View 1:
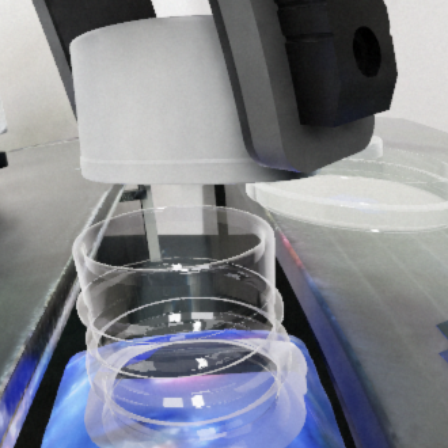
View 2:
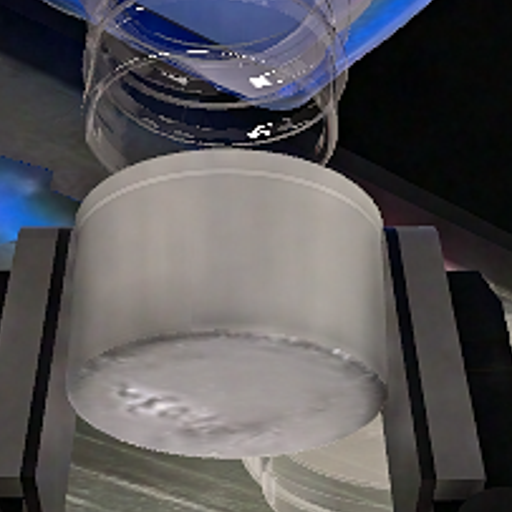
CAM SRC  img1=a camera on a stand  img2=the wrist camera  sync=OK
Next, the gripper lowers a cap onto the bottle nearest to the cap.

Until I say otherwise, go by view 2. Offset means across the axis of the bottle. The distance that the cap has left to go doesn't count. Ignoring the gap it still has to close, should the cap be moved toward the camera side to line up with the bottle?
Yes
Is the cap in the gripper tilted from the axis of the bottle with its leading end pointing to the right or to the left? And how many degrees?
0°
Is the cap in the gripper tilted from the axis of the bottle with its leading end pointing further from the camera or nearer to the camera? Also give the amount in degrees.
nearer, 4°
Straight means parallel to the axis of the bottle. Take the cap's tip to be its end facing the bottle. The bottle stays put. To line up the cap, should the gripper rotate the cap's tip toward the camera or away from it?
Rotate the tip 4° away from the camera.
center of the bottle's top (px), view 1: [172, 230]
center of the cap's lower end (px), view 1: [201, 166]
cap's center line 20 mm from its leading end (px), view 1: [191, 52]
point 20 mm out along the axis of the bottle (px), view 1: [154, 109]
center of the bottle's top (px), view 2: [208, 136]
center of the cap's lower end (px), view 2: [228, 234]
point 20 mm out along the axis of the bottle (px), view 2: [203, 264]
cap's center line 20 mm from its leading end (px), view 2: [226, 376]
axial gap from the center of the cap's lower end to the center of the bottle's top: 8.8 mm
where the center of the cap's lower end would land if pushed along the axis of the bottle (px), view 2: [229, 181]
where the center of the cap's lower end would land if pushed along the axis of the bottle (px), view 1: [206, 213]
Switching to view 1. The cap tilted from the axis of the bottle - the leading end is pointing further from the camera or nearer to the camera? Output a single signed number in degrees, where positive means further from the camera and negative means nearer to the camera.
-3
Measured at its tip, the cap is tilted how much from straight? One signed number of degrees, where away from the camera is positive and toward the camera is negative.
-3°
